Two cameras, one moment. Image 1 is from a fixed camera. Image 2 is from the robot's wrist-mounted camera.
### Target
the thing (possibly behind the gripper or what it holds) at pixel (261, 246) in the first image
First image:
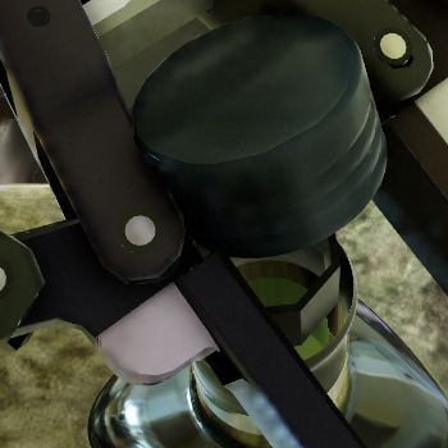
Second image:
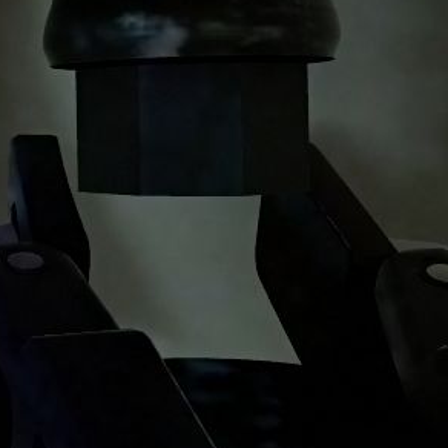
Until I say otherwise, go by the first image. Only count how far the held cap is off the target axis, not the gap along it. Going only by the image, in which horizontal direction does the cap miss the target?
Rightward
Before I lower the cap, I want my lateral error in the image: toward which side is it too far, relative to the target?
The right.
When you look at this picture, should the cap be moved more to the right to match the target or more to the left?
left
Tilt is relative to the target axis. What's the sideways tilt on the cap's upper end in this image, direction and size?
Left, 14°
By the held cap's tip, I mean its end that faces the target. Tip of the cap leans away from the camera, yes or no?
No
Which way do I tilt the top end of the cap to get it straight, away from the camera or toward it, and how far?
Toward the camera, 15 degrees
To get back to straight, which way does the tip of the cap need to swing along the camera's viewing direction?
Away from the camera
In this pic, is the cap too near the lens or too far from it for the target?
Too near
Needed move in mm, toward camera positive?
-0.8 mm
